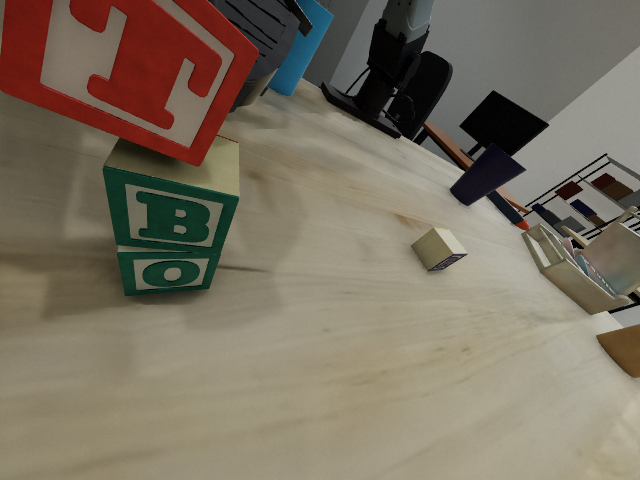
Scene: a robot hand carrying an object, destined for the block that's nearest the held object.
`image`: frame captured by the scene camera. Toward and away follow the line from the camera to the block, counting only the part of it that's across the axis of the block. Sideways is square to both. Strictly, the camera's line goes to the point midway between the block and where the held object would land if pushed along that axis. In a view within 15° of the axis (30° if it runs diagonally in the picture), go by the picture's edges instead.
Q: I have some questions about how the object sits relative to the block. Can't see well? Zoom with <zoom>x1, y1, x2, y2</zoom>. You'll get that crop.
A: <zoom>0, 0, 370, 370</zoom>
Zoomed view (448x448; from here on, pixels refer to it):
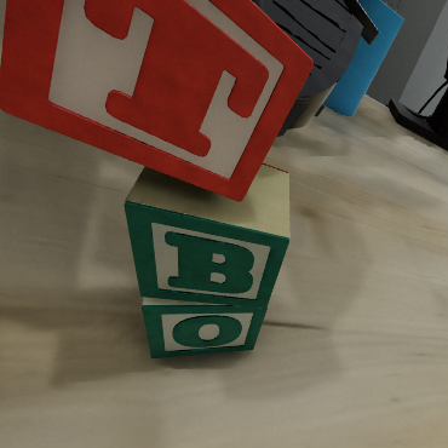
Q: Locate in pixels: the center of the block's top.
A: (227, 183)
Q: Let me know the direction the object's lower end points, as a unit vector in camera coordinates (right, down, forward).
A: [-0.63, 0.68, 0.37]
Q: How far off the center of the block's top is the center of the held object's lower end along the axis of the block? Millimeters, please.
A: 7.1 mm
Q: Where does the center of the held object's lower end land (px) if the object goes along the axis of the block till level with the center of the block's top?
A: (151, 164)
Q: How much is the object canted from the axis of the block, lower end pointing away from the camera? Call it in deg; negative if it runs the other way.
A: -9
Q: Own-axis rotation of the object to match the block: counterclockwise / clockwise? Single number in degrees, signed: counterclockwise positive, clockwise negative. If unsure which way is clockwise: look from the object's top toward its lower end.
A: -13
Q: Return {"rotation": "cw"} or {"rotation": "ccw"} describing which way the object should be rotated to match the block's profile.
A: {"rotation": "cw"}
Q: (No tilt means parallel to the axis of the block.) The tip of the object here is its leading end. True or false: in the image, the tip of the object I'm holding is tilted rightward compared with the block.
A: False
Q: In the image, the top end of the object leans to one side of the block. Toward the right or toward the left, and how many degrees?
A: Toward the right, 16°
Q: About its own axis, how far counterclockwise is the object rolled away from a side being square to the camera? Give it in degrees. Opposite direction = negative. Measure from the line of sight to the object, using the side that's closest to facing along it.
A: 6
